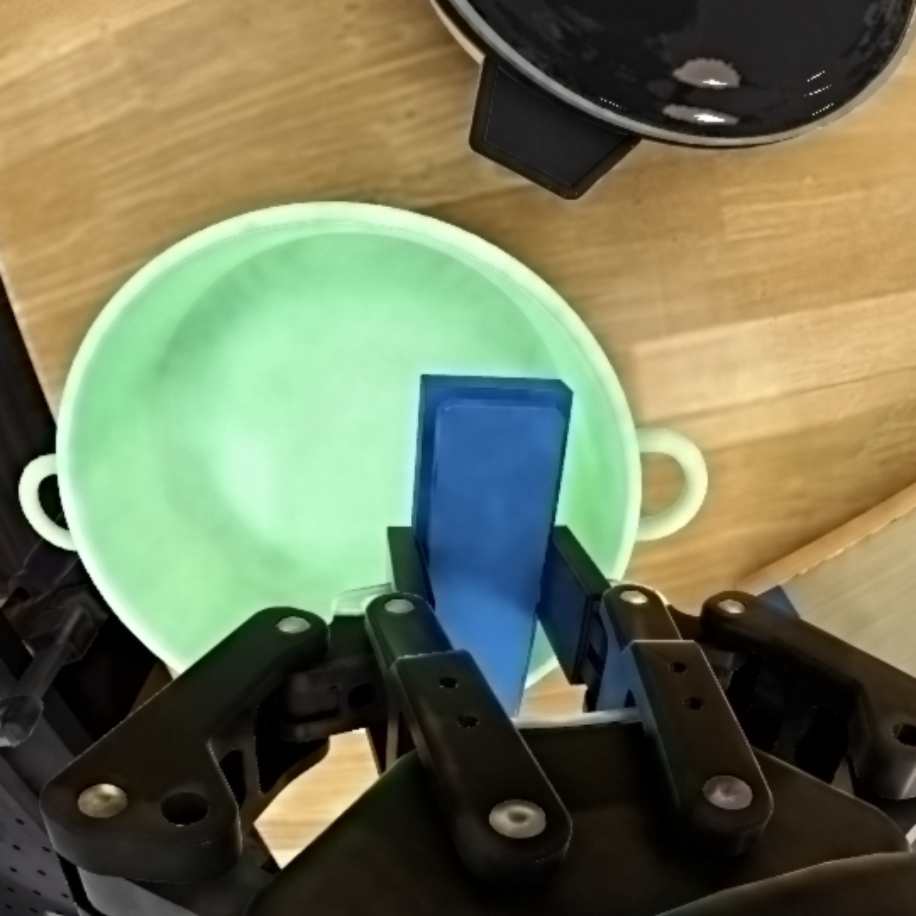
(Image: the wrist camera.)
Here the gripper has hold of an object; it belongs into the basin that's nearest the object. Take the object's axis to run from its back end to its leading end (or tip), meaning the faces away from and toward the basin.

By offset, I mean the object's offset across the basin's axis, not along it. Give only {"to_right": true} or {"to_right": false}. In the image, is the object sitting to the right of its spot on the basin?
{"to_right": true}
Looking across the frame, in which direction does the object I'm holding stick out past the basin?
To the right.
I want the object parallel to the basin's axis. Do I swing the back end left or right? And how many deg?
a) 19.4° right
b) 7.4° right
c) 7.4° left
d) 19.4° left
c
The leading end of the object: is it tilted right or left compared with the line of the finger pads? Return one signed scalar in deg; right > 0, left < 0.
-0.4
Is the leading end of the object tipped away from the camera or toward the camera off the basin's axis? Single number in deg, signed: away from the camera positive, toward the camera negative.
3.7
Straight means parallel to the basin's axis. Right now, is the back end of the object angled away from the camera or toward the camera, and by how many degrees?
Toward the camera, 3.7 degrees
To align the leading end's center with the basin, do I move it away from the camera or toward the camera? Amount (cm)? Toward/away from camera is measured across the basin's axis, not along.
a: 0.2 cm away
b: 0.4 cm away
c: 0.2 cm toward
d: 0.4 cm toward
d
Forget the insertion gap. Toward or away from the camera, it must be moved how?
Toward the camera
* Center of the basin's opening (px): [332, 519]
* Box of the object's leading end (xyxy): [395, 373, 561, 713]
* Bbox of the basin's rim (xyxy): [66, 223, 626, 725]
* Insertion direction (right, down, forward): [0.12, -0.40, 0.91]
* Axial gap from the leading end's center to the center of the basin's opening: 0.8 cm
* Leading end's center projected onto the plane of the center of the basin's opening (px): [471, 549]
